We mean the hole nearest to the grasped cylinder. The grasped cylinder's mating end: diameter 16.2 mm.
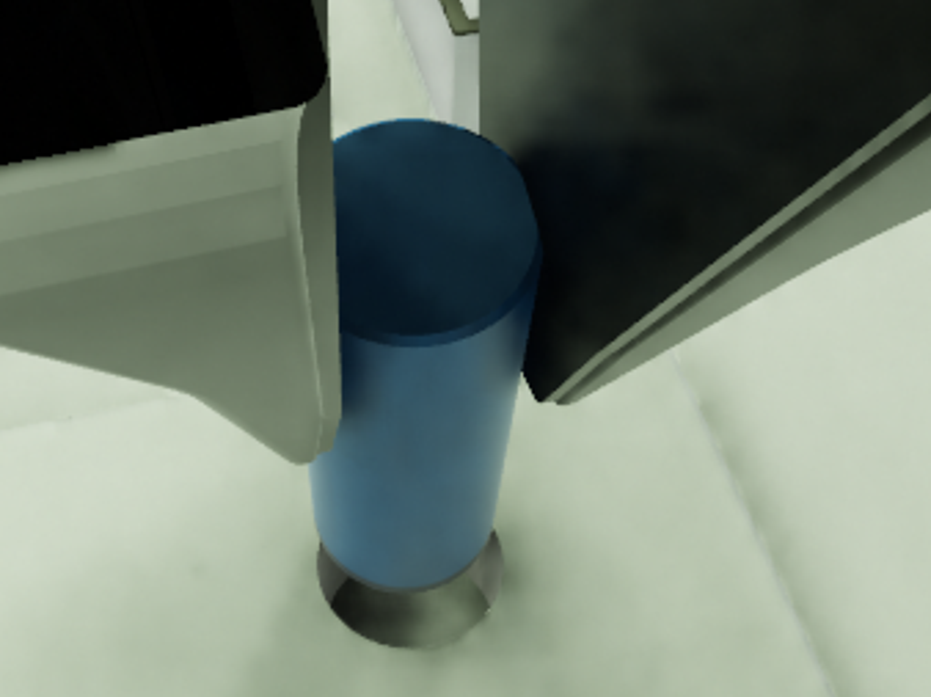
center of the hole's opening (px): (410, 560)
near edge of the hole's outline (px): (409, 647)
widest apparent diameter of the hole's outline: 185 px
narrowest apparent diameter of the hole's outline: 162 px
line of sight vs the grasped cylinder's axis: 19.7°
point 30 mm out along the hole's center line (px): (411, 363)
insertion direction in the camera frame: [0.01, 0.68, 0.74]
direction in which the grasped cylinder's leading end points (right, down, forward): [0.00, 0.51, 0.86]
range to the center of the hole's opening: 13.9 cm
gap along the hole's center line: 6.2 mm
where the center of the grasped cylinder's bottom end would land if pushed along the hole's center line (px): (403, 541)
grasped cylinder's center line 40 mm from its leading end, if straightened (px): (404, 199)
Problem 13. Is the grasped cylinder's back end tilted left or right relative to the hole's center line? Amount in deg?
right, 0.9°
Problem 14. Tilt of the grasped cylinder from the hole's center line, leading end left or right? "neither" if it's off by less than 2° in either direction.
neither
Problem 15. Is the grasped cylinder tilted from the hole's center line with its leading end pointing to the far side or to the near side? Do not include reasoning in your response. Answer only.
far side
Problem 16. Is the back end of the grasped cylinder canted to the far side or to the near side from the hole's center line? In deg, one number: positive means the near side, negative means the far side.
11.7
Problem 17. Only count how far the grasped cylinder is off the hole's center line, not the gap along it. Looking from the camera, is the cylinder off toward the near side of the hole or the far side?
Far side
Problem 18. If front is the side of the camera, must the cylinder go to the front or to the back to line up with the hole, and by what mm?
To the front, 2.0 mm.
